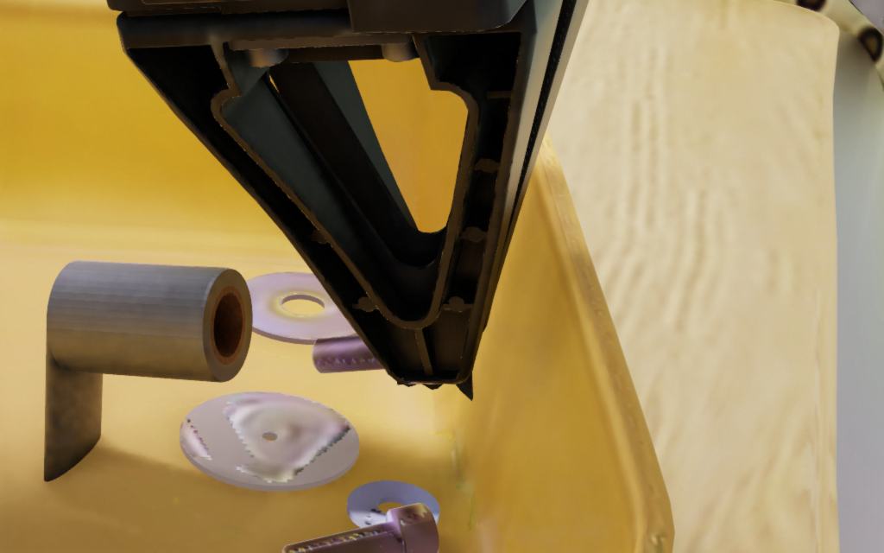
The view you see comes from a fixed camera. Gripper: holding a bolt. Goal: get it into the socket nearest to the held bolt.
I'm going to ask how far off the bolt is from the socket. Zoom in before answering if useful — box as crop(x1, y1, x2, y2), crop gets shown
crop(190, 220, 410, 440)
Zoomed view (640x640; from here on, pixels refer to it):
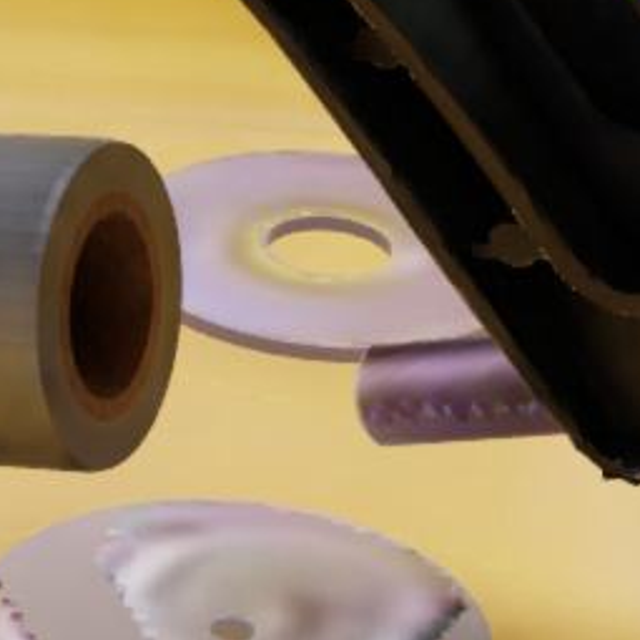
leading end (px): (372, 395)
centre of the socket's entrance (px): (111, 305)
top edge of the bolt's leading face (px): (370, 343)
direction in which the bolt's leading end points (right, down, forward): [-0.93, 0.08, 0.37]
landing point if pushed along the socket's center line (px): (184, 383)

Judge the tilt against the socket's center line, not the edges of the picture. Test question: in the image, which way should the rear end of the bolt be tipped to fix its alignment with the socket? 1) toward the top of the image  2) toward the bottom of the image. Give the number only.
2

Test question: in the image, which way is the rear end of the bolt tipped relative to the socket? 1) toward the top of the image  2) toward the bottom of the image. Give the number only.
1

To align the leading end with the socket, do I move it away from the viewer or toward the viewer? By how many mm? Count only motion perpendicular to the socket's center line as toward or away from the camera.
11 mm toward

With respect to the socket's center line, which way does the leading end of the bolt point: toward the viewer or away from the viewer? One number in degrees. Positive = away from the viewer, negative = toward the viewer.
3
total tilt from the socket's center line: 8°
